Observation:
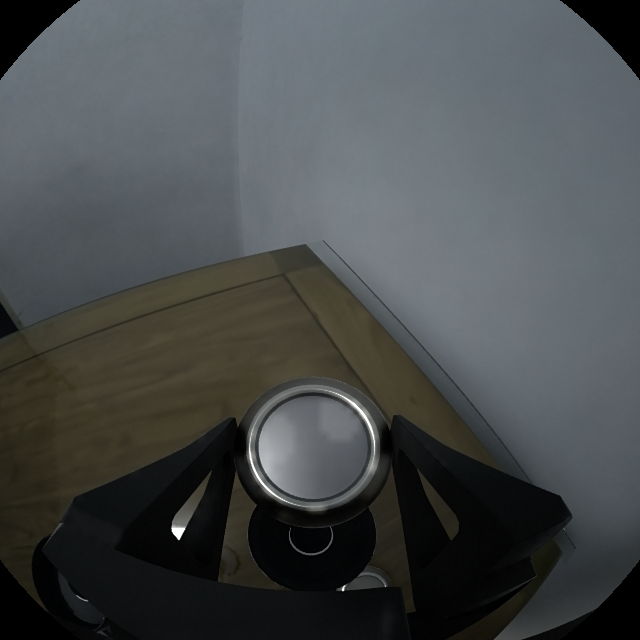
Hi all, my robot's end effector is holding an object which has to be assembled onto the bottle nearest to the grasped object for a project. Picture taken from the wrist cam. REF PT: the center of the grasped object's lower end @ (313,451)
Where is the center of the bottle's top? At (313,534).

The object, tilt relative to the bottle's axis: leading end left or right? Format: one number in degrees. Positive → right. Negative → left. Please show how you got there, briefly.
Leading end at (313,451)
10 mm back along its center line: (313,446)
If it were straight, that would be at (314,443)
The difference has a component of 1.8 px left
At about 2.67 px/mm, that's 1.8 / 2.67 = 0.7 mm
Its tail end leans asin(0.7 / 10) = 4° that way, so its leading end points right
Answer: 4
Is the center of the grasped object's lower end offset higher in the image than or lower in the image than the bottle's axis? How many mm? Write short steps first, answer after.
Leading end at (313,451), bottle at (313,534)
Gap along the axis ≈ 26.1 mm
Pushed straight on, it lands at (309,466)
Its miss has a component of 68.6 px up in the image
Scale that way ≈ 1.98 px/mm
Offset = 68.6 / 1.98 = 34.6 mm
Answer: 34.6 mm higher
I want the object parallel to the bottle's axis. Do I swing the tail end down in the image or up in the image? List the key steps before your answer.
Leading end at (313,451)
10 mm back along its center line: (313,446)
If it were straight, that would be at (314,443)
The difference has a component of 2.7 px down in the image
At about 2.45 px/mm, that's 2.7 / 2.45 = 1.1 mm
Its tail end leans asin(1.1 / 10) = 6° that way, so its leading end points up in the image
Answer: up
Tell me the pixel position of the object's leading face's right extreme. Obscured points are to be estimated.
(390,449)
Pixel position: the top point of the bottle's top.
(313,475)
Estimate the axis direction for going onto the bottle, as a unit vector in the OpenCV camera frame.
[-0.09, 0.70, 0.71]
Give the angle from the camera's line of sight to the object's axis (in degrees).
11
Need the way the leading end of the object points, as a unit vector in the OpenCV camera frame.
[-0.02, 0.62, 0.78]
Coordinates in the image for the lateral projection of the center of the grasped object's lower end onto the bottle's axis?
(317,534)
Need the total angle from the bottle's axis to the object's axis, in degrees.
7
